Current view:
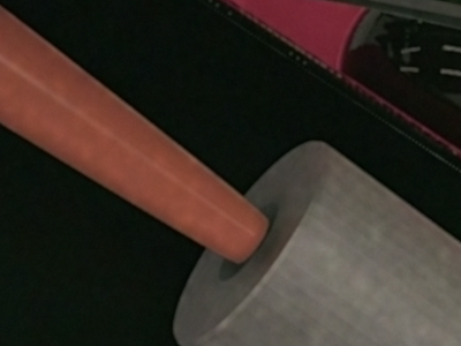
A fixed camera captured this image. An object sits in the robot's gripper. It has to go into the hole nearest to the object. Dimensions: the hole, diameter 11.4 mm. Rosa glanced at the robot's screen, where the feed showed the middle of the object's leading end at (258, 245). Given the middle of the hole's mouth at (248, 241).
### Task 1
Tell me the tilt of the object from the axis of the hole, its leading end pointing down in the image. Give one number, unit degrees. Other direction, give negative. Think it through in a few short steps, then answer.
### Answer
Leading end at (258, 245)
30 mm back along its center line: (43, 95)
If it were straight, that would be at (45, 93)
The difference has a component of 2.6 px down in the image
At about 9.01 px/mm, that's 2.6 / 9.01 = 0.3 mm
Its back end leans asin(0.3 / 30) = 1° that way, so its leading end points up in the image
=> -1

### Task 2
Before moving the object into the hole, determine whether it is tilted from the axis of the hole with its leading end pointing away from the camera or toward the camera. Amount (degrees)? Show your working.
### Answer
If it were straight, the object would be seen about 75° from end-on
It's seen about 75° from end-on
Its back end leans 75 - 75 = 0°
=> 0 degrees

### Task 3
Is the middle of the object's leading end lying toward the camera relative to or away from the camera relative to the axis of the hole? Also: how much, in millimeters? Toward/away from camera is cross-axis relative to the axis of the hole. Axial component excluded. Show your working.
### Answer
Leading end at (258, 245), hole at (248, 241)
Gap along the axis ≈ 1.0 mm
Pushed straight in, it lands at (265, 250)
Its miss has a component of 19.2 px toward the camera
Scale that way ≈ 2.29 px/mm
Offset = 19.2 / 2.29 = 8.4 mm
=> Toward, 8.4 mm

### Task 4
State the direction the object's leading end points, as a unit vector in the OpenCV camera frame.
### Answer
[0.76, 0.54, 0.36]
